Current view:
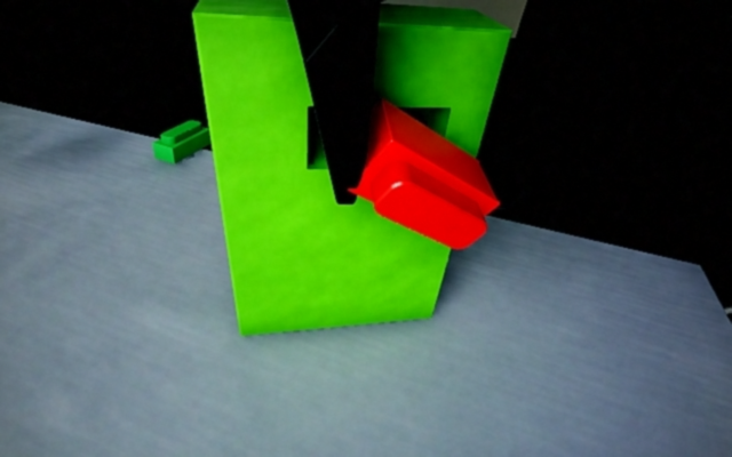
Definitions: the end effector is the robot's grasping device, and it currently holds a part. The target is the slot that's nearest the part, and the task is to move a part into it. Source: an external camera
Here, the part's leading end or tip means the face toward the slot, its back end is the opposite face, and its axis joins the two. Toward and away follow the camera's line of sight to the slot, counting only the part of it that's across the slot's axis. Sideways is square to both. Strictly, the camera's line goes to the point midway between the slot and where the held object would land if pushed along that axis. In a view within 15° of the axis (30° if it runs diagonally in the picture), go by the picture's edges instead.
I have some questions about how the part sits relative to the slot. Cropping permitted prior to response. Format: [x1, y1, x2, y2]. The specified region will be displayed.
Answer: [180, 20, 560, 400]
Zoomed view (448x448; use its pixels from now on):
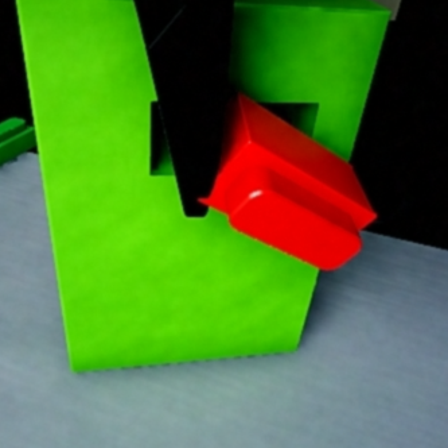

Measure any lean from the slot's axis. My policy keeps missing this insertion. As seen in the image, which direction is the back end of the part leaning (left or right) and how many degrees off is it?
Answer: Left, 7.2 degrees

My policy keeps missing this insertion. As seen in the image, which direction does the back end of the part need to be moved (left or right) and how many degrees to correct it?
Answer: Right, 7.2 degrees

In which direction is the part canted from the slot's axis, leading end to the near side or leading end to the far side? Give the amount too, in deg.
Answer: near side, 6.9 deg

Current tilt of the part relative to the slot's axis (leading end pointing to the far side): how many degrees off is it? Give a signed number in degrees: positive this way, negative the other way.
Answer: -6.9

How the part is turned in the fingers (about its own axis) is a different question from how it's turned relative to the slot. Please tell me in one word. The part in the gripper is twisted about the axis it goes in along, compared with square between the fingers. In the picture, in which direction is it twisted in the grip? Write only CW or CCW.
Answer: CW

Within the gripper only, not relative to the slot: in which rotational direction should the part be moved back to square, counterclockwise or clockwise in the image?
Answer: Counterclockwise

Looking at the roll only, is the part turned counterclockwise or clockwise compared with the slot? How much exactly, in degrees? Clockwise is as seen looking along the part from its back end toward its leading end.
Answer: clockwise, 31.1 deg

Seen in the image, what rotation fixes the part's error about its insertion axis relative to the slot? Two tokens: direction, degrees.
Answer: anticlockwise 31.1

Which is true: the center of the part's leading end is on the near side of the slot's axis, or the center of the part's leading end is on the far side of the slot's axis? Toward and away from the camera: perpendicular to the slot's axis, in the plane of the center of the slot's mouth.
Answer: far side

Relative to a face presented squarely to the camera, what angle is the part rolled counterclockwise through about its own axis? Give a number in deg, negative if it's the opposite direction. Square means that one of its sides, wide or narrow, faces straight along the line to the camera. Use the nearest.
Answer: 32.8

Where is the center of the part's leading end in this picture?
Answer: (275, 157)

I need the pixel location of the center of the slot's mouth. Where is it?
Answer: (233, 140)

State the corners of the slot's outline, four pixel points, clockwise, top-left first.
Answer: (150, 100), (319, 103), (304, 173), (149, 176)

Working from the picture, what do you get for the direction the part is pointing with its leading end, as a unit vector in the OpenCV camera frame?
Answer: [-0.13, -0.74, 0.66]

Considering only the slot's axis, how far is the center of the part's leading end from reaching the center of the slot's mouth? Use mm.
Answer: 6.0 mm

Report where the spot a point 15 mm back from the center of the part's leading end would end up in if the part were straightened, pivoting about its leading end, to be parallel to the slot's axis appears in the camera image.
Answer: (299, 197)

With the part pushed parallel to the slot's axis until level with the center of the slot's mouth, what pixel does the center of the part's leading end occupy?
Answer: (267, 143)
